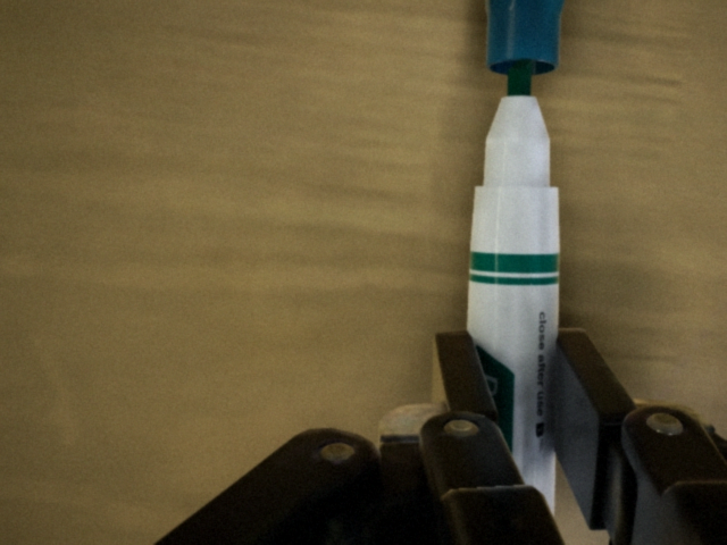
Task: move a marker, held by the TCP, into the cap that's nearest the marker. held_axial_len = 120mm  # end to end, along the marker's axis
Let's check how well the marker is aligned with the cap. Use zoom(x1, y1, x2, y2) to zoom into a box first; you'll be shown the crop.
zoom(400, 0, 640, 240)
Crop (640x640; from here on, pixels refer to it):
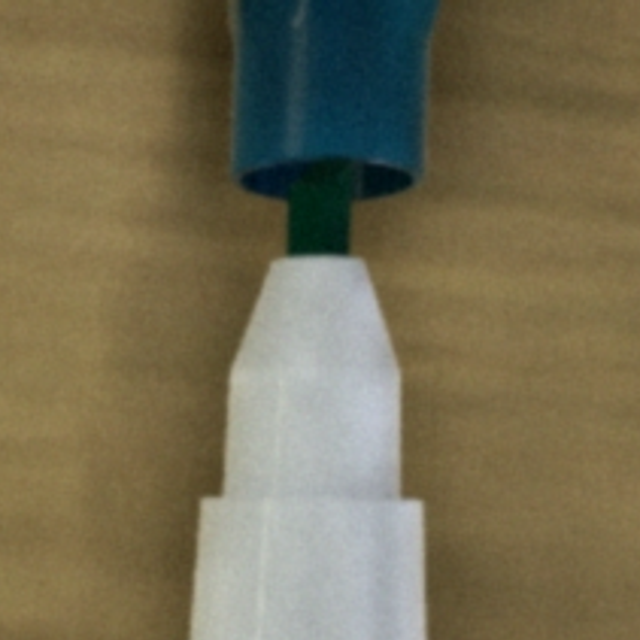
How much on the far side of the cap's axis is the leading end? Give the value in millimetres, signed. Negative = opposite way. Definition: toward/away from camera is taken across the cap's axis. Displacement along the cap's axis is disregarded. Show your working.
Leading end at (326, 155), cap at (326, 181)
Gap along the axis ≈ 0.5 mm
Pushed straight in, it lands at (326, 148)
Its miss has a component of 33.3 px to the near side
Scale that way ≈ 3.37 px/mm
Offset = 33.3 / 3.37 = 9.9 mm
=> -9.9
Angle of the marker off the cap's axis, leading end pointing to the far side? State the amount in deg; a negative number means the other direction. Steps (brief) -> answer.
If it were straight, the marker would be seen about 76° from end-on
It's seen about 81° from end-on
Its back end leans 81 - 76 = 5° to the far side, so its leading end points to the near side
=> -5
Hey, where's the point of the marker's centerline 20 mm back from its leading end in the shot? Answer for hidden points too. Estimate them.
(318, 437)
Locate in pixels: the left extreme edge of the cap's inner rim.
(239, 181)
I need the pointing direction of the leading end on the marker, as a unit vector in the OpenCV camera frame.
[0.01, -1.00, -0.08]
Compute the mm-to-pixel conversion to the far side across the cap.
3.2
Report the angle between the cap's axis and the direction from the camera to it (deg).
76 deg
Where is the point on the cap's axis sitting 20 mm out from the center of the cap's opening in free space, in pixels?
(317, 445)
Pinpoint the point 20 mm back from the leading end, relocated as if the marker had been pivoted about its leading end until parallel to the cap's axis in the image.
(316, 435)
